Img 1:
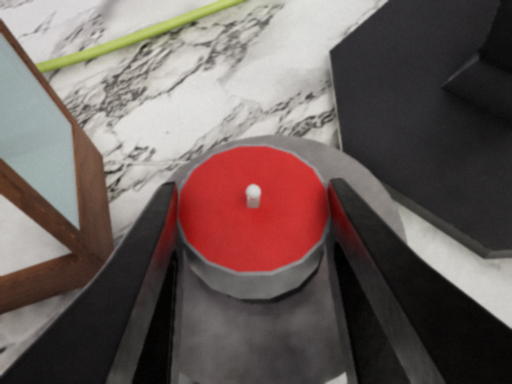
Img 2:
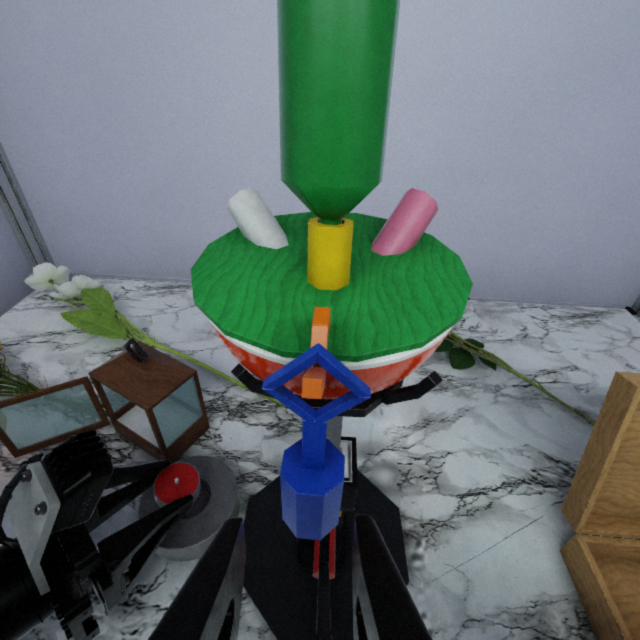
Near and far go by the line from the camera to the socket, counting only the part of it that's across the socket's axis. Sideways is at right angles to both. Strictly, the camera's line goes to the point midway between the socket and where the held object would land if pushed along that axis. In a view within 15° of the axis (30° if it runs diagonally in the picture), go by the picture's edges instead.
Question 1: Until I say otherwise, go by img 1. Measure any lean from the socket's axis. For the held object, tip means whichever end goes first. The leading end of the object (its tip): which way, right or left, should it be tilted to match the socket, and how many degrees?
Right, 8.2°
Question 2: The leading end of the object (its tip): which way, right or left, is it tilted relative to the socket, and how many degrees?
Left, 8.2°
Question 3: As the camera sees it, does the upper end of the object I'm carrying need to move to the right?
No
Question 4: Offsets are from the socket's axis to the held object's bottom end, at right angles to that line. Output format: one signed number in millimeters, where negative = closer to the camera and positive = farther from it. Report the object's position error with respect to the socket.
-7
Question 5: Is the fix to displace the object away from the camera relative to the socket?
Yes
